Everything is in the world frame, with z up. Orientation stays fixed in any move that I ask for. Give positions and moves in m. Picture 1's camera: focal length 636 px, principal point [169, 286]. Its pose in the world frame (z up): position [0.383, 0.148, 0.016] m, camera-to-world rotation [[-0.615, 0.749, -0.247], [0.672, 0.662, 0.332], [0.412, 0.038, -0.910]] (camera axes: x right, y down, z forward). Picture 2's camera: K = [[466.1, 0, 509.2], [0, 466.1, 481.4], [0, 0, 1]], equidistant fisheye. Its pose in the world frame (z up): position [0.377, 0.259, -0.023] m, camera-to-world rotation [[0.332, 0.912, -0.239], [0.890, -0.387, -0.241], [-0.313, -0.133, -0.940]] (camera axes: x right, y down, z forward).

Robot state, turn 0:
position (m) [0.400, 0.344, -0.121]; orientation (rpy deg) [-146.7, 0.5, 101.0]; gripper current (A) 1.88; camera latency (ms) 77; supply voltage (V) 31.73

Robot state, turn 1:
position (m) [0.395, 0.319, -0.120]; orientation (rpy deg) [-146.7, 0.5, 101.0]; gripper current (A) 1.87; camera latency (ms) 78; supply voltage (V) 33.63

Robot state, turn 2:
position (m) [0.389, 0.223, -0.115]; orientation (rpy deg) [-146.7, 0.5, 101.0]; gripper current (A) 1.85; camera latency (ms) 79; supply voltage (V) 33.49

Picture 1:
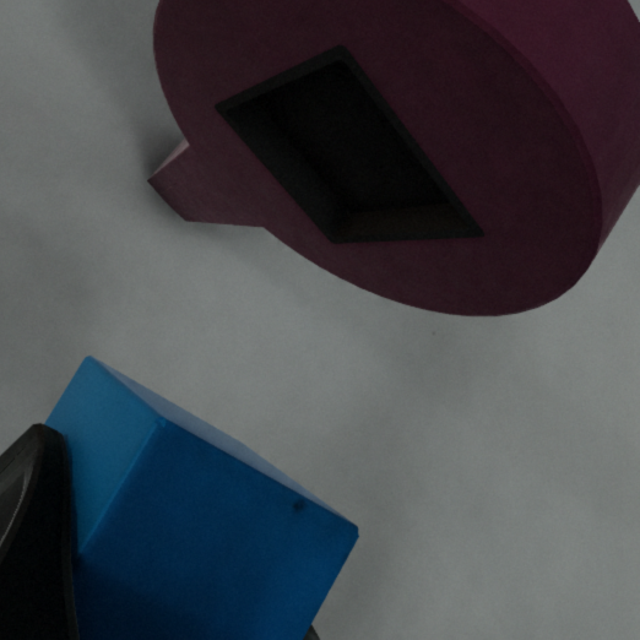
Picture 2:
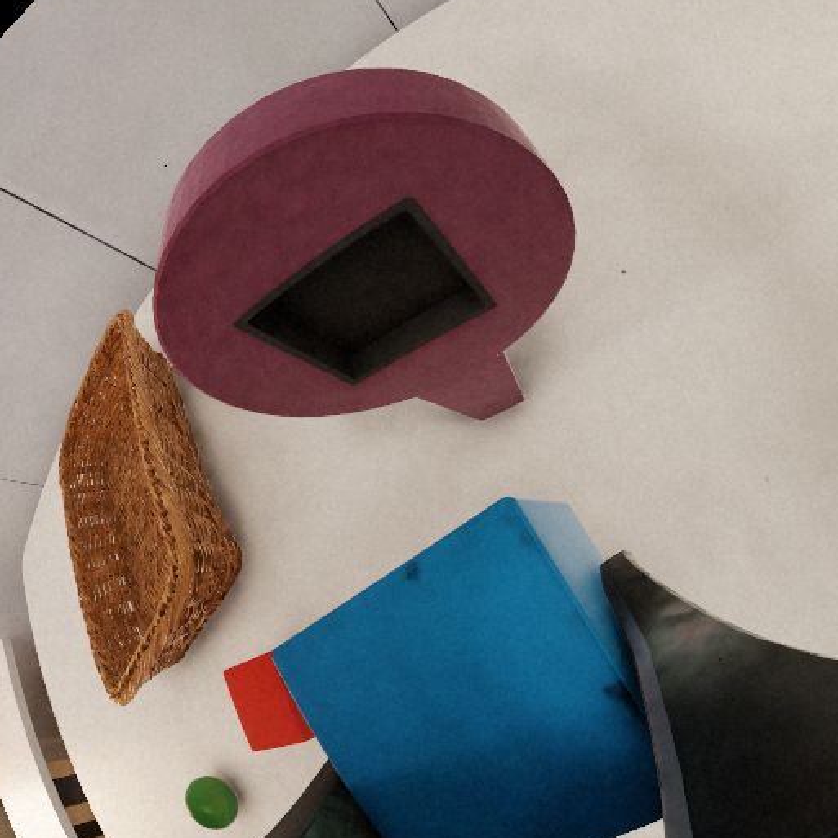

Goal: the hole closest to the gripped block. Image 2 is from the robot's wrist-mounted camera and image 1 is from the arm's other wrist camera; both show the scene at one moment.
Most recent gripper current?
1.85 A
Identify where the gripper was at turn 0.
[0.400, 0.344, -0.121]
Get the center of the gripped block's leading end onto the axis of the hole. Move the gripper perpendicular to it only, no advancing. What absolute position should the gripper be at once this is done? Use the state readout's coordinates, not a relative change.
[0.389, 0.217, -0.135]
